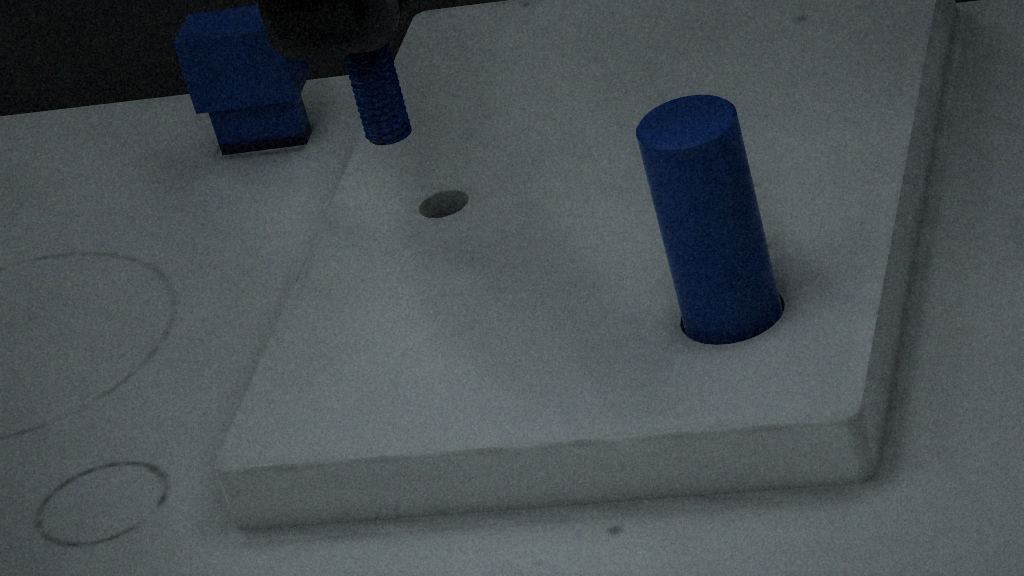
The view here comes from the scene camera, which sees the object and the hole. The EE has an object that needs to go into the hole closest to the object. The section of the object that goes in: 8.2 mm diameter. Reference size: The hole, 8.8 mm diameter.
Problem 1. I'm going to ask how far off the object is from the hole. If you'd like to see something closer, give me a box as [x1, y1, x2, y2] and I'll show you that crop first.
[230, 0, 590, 360]
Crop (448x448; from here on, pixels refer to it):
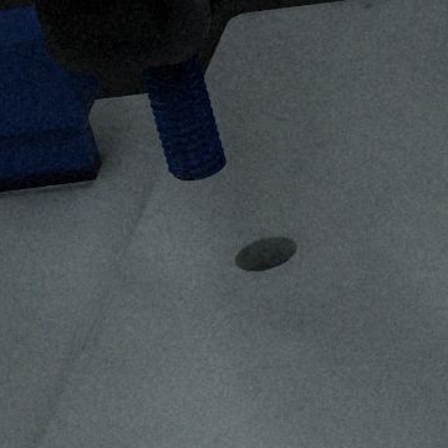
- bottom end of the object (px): [198, 166]
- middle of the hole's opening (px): [265, 253]
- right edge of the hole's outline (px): [296, 244]
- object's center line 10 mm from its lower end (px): [180, 104]
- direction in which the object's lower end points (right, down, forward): [0.23, 0.83, 0.51]
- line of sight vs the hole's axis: 61.0°
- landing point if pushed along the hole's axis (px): [231, 278]
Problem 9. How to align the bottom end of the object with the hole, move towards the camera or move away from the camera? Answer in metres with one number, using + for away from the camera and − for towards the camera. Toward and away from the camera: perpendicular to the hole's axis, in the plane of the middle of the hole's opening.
0.0043
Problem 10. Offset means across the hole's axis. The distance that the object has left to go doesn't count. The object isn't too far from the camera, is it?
No, it isn't.
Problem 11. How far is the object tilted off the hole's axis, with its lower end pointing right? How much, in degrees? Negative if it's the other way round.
-0.7
